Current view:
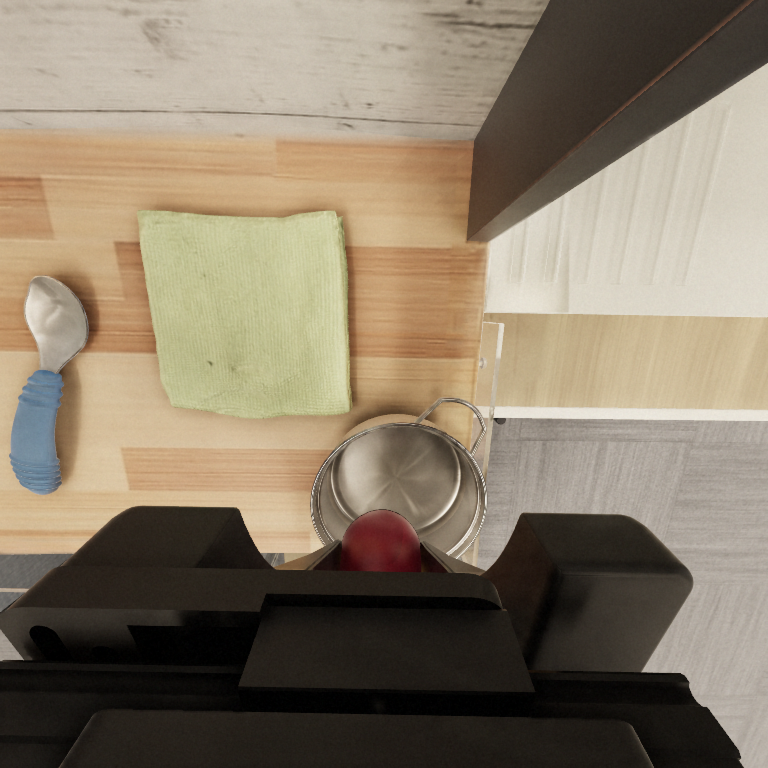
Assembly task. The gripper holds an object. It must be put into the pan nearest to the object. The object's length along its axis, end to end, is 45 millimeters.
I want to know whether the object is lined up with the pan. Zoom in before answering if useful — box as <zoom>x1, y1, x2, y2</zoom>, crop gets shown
<zoom>220, 350, 540, 670</zoom>
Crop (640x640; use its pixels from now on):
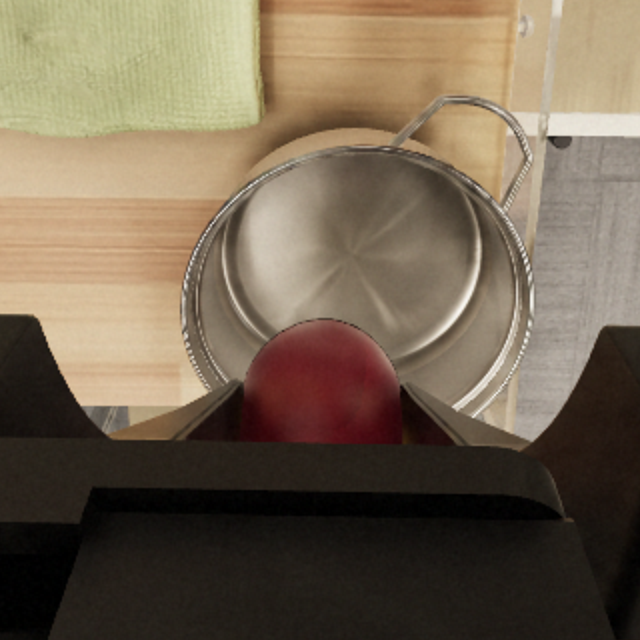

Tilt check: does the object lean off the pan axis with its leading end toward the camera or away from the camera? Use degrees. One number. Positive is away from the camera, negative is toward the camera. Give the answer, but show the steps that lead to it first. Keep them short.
If it were straight, the object would be seen about 43° from end-on
It's seen about 30° from end-on
Its rear end leans 43 - 30 = 13° toward the camera, so its leading end points away from the camera
So: 13

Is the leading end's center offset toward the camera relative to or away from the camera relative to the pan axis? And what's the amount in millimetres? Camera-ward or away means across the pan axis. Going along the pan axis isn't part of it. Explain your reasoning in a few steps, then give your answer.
Leading end at (320, 398), pan at (358, 315)
Gap along the axis ≈ 11.5 mm
Pushed straight in, it lands at (320, 366)
Its miss has a component of 49.7 px away from the camera
Scale that way ≈ 3.09 px/mm
Offset = 49.7 / 3.09 = 16.1 mm
So: 16.1 mm away

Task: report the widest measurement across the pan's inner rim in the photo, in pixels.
343

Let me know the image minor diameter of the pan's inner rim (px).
301

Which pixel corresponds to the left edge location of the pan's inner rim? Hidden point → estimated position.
(185, 322)

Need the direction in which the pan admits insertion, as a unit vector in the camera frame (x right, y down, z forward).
[-0.01, -0.24, 0.97]

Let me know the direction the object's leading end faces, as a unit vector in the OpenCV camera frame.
[0.00, -0.01, 1.00]

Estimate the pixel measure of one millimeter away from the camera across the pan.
3.2
